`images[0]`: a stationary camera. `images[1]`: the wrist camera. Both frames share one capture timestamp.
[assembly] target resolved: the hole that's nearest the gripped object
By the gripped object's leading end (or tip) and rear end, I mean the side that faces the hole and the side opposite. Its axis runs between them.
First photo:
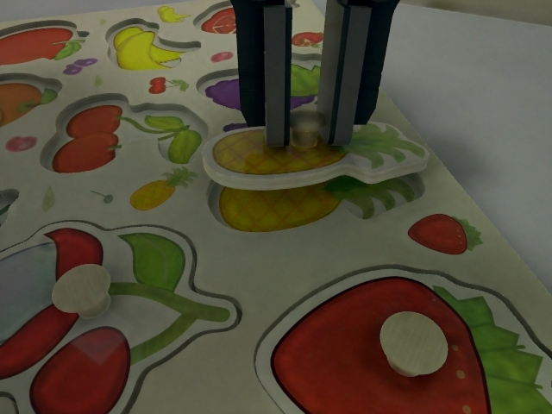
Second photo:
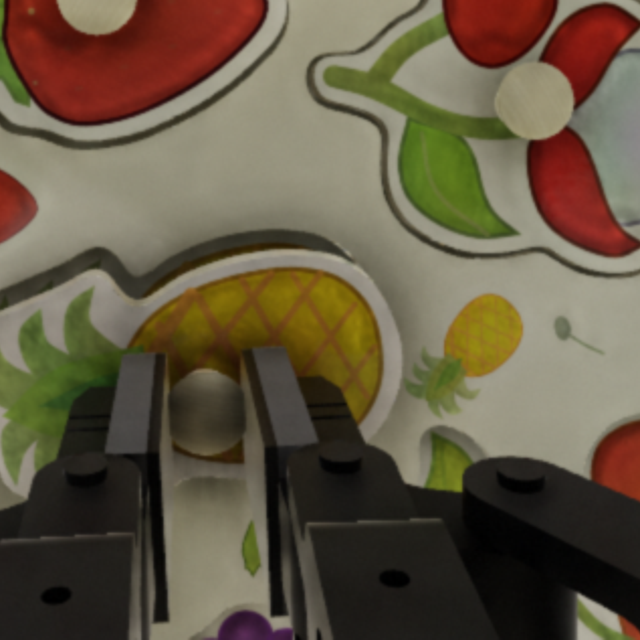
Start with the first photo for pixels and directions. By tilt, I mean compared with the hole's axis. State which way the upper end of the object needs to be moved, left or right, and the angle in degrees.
Left, 2 degrees
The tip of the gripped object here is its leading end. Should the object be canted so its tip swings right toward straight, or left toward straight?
Right
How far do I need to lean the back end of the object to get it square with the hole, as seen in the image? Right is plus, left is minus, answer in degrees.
-2°
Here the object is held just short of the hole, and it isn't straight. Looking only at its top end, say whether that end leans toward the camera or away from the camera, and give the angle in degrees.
Away from the camera, 12°
